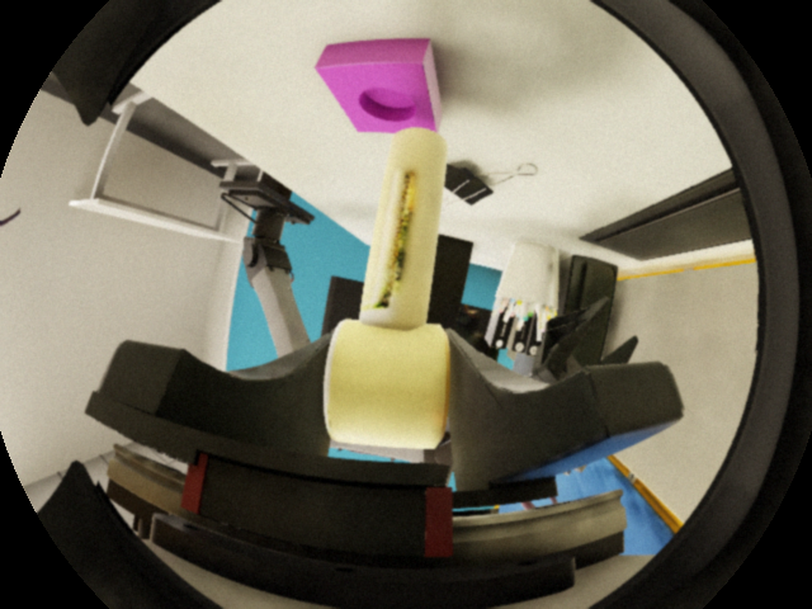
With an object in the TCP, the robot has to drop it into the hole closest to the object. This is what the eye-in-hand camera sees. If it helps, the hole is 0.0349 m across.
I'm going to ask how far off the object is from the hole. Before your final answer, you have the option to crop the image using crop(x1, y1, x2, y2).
crop(300, 70, 600, 370)
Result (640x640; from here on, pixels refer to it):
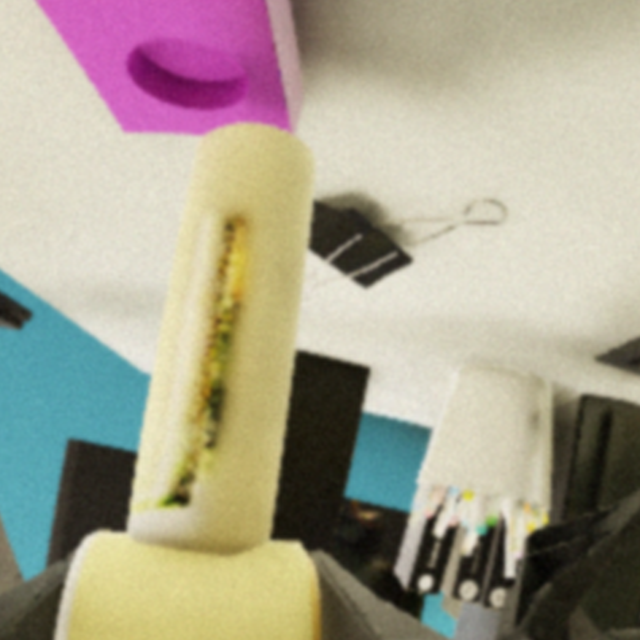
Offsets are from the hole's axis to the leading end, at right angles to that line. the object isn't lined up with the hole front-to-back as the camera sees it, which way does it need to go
back, away from the camera
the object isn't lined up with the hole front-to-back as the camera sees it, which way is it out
forward, toward the camera
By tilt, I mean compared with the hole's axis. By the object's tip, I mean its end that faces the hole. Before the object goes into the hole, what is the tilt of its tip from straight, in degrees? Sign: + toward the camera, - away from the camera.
-6°
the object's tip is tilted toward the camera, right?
no
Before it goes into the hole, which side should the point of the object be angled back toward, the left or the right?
It should be angled back toward the right.
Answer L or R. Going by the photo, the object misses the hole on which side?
R
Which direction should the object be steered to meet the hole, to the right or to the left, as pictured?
It should be steered to the left.
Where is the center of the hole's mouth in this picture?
(187,76)
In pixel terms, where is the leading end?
(254,152)
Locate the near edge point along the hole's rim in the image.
(193,39)
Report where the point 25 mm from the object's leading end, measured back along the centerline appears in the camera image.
(245,235)
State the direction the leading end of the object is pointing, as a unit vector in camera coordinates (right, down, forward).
[0.10, -0.99, 0.05]
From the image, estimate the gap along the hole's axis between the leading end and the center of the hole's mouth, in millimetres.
24.1
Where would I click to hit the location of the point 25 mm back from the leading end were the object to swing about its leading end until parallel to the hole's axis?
(233,237)
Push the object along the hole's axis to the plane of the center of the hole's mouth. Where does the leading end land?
(271,81)
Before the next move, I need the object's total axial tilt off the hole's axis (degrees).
8
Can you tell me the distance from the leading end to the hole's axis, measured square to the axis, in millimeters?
23.9
